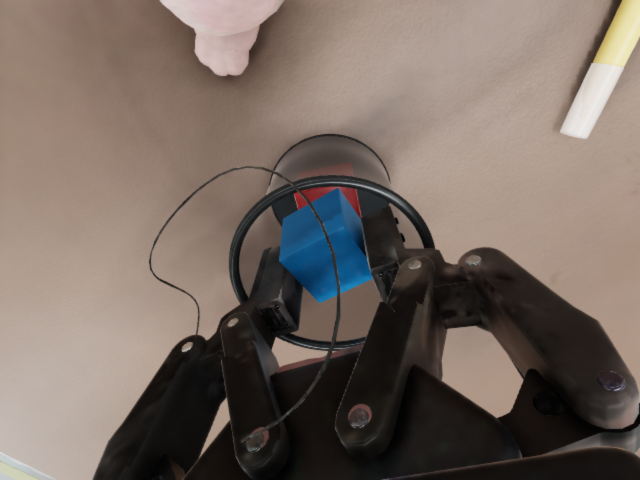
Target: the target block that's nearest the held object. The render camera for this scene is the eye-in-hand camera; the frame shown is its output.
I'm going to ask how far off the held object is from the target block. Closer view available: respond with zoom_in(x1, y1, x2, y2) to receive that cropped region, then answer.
zoom_in(230, 140, 390, 300)
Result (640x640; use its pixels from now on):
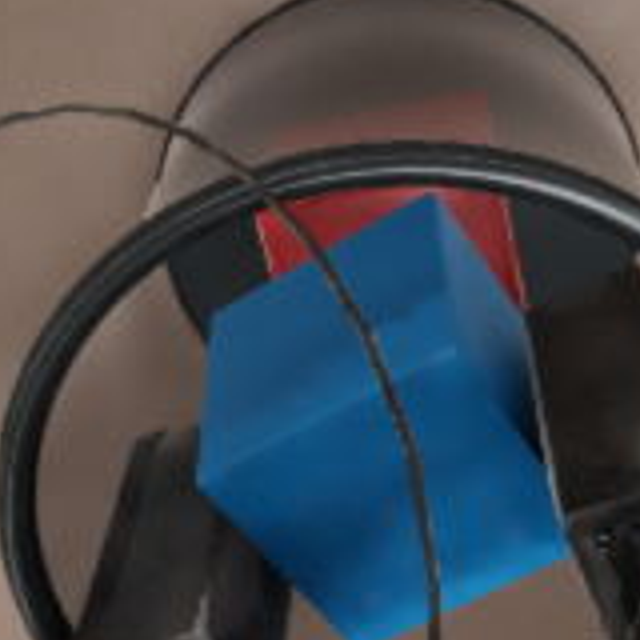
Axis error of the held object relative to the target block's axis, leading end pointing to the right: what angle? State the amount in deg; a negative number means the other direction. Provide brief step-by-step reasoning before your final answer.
Leading end at (388, 342)
30 mm back along its center line: (400, 488)
If it were straight, that would be at (387, 458)
The difference has a component of 12.5 px to the right
At about 8.52 px/mm, that's 12.5 / 8.52 = 1.5 mm
Its tail end leans asin(1.5 / 30) = 3° that way, so its leading end points to the left
Final answer: -3
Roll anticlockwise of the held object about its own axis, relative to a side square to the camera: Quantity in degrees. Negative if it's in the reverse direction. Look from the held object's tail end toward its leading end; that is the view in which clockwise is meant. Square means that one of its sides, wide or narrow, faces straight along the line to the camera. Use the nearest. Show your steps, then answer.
Across its leading end, its midline runs from (282, 399) to (501, 281)
Square to the camera, that would run from (260, 352) to (517, 331)
So it's rolled about 28° anticlockwise
Final answer: 28
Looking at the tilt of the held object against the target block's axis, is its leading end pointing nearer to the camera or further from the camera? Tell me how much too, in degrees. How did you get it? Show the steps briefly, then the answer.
If it were straight, the held object would be seen about 27° from end-on
It's seen about 35° from end-on
Its tail end leans 35 - 27 = 8° further from the camera, so its leading end points nearer to the camera
Final answer: 8 degrees nearer
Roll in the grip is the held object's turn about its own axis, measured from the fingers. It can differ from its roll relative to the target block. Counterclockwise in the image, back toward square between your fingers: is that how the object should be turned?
No
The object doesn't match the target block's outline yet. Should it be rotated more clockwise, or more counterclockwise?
It should be rotated more clockwise.
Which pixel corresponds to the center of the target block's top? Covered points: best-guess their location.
(399, 297)
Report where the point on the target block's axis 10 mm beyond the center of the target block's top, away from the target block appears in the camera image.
(400, 327)
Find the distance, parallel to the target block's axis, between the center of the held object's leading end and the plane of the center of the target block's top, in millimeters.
15.1 mm
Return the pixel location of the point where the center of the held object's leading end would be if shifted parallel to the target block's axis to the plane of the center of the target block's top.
(388, 294)
